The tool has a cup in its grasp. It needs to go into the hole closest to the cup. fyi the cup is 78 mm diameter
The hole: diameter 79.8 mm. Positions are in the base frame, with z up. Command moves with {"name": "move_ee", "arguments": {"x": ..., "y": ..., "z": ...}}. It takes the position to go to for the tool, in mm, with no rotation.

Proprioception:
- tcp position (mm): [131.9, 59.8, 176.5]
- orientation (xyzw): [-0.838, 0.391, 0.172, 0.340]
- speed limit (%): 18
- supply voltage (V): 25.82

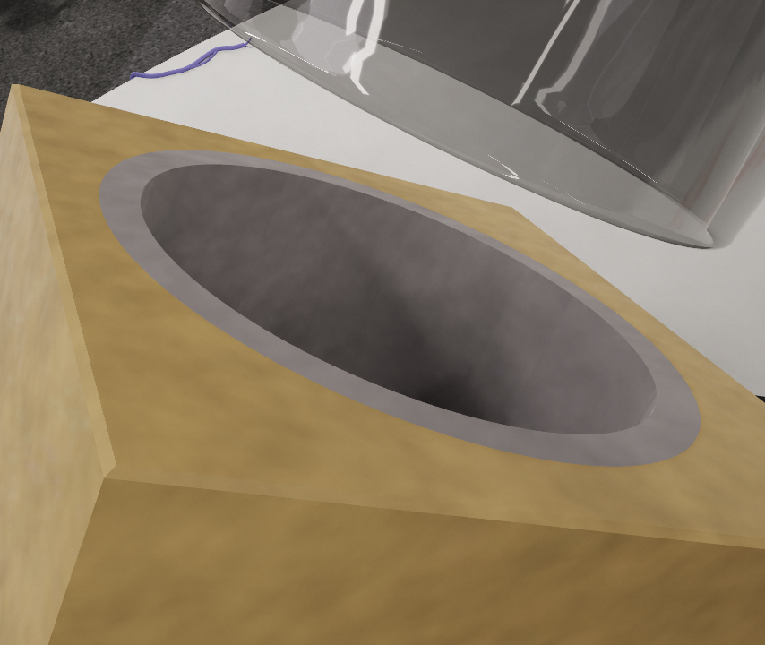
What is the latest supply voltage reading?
25.82 V
